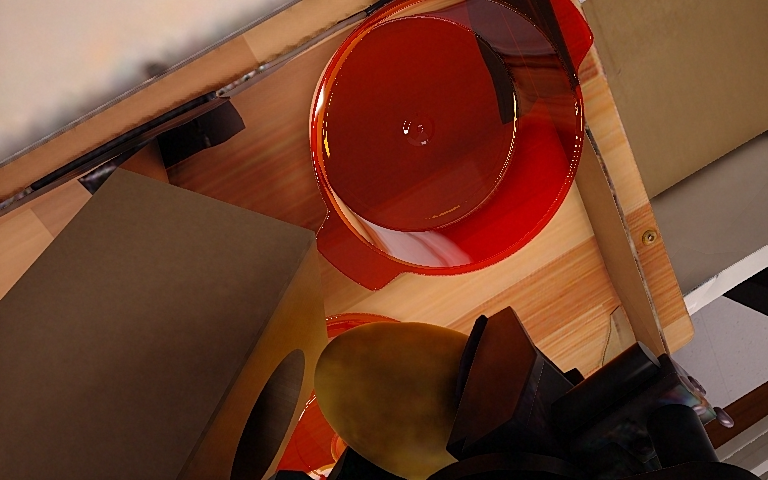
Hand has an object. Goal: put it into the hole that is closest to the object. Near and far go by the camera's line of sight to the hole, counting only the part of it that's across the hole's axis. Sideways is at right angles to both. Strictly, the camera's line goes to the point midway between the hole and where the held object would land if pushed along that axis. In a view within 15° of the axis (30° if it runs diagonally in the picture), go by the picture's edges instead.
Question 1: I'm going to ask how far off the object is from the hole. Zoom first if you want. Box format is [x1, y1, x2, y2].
[80, 20, 540, 480]
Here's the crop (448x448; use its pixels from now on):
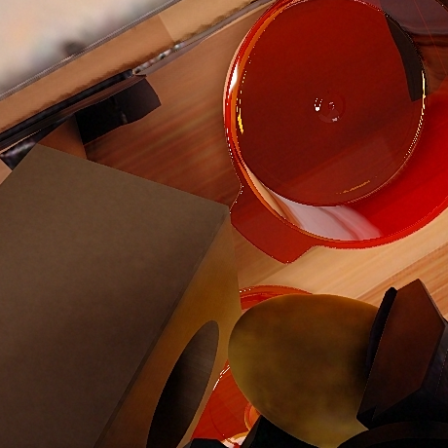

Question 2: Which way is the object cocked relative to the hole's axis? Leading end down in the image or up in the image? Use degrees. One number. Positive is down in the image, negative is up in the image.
1

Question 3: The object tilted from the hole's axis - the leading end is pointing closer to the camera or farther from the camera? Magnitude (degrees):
3° farther

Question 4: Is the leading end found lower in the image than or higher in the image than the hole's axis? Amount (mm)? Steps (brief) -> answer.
Leading end at [232, 333], hole at [185, 393]
Gap along the axis ≈ 5.4 mm
Pushed straight in, it lands at [212, 326]
Its miss has a component of 71.8 px up in the image
Scale that way ≈ 4.47 px/mm
Offset = 71.8 / 4.47 = 16.1 mm
Answer: 16.1 mm higher

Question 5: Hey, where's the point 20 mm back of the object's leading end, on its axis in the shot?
[312, 362]

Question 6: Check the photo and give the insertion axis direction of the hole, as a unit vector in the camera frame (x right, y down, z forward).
[-0.94, -0.30, 0.18]

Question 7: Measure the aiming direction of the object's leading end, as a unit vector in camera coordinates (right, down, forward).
[-0.94, -0.27, 0.22]
